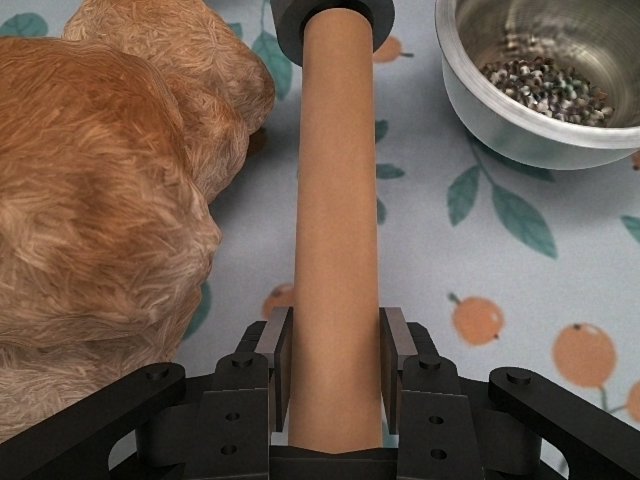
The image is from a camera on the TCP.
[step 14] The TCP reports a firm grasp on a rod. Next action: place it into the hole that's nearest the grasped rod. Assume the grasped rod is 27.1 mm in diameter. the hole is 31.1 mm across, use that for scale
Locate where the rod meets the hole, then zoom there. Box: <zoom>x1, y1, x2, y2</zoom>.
<zoom>210, 0, 540, 330</zoom>
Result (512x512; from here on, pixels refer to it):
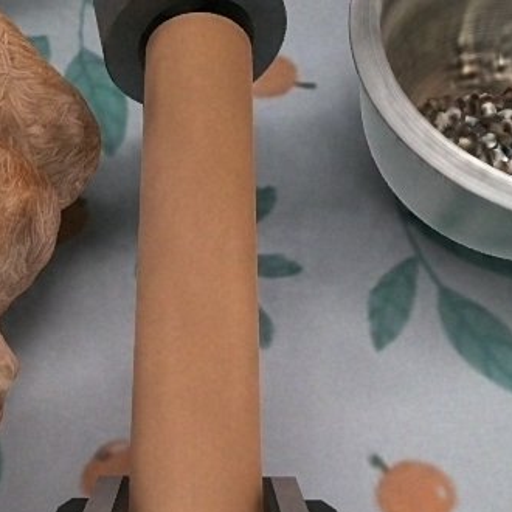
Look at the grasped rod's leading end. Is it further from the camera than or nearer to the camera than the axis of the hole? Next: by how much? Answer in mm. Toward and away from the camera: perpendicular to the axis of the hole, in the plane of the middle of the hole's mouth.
nearer, 2.7 mm
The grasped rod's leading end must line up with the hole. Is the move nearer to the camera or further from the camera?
further
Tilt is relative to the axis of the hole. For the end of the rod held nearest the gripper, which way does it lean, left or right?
left
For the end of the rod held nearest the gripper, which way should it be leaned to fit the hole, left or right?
right
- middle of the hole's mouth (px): (196, 46)
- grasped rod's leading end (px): (198, 51)
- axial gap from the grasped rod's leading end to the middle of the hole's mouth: 4.6 mm
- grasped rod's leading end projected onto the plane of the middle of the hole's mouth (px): (195, 38)
